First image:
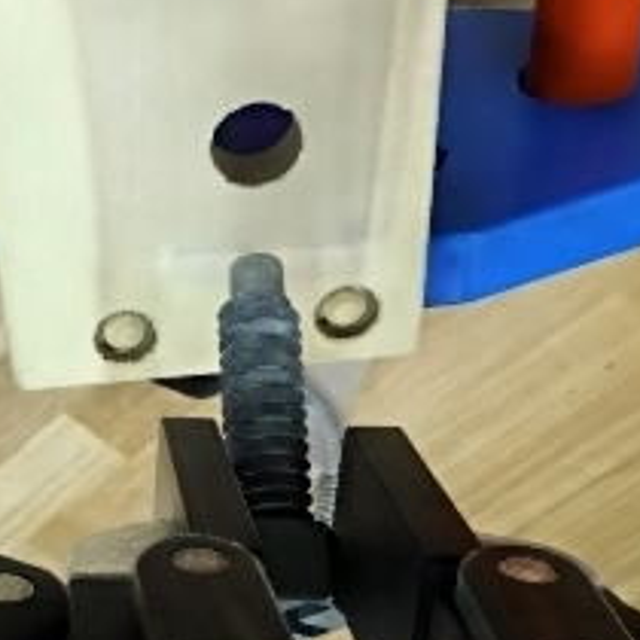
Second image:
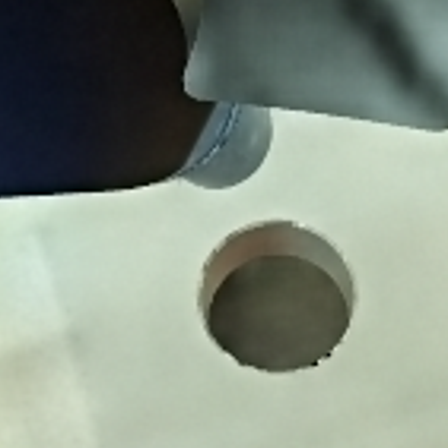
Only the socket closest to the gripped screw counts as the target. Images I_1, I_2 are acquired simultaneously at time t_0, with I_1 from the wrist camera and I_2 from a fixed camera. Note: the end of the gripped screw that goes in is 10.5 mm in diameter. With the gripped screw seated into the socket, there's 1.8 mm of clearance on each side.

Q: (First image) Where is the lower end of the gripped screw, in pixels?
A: [255, 265]
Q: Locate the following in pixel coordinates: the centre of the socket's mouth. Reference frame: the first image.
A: [256, 146]
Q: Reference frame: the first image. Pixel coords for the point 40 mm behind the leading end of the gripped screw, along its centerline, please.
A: [270, 534]
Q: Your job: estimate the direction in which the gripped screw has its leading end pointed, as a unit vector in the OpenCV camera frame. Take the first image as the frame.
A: [0.03, -0.91, 0.42]
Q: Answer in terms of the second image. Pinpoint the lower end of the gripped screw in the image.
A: [225, 137]
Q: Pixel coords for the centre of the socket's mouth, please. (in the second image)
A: [278, 296]
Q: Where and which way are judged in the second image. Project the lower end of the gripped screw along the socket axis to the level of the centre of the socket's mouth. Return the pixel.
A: [242, 263]
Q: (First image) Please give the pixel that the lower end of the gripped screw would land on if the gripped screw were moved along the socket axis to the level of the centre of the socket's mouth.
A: [230, 160]
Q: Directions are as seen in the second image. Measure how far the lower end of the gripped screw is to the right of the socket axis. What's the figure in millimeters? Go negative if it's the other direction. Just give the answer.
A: -3.0
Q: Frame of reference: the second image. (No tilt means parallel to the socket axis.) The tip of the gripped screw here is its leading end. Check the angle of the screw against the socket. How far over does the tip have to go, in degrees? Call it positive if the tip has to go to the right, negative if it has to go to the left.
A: -25°
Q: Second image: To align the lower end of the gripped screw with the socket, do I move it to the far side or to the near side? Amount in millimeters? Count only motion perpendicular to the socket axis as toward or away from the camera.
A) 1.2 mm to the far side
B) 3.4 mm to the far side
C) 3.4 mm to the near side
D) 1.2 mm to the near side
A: C
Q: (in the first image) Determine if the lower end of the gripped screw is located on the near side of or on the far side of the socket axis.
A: far side
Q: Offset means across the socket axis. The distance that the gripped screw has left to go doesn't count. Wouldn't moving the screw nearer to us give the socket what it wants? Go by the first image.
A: Yes
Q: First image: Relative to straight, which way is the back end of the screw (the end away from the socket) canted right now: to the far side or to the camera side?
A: Far side
